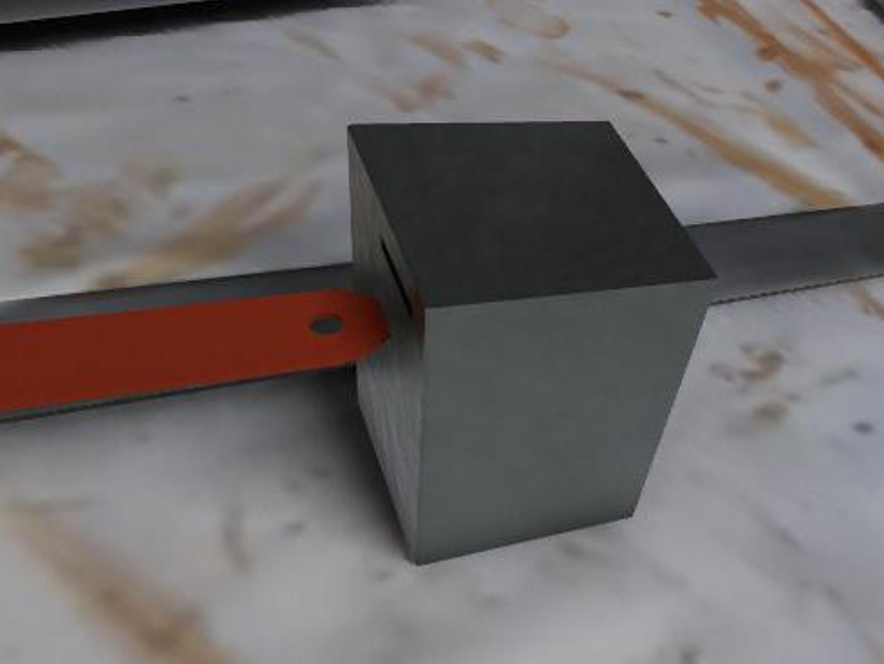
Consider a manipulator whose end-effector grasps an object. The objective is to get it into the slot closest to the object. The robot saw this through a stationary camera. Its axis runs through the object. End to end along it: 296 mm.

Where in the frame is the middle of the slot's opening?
(396, 277)
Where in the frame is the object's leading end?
(385, 318)
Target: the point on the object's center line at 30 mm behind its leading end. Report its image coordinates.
(113, 351)
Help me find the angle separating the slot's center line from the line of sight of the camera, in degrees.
78°
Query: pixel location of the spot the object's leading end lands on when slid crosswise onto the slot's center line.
(382, 278)
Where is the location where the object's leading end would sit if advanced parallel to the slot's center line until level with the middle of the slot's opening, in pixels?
(398, 317)
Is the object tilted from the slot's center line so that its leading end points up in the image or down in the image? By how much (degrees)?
Up, 1°
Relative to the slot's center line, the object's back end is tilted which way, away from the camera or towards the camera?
Away
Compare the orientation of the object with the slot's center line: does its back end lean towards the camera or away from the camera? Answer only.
Away
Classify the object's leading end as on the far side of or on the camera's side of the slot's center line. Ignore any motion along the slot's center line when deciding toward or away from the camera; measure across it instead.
Far side
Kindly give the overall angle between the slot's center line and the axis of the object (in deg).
5°
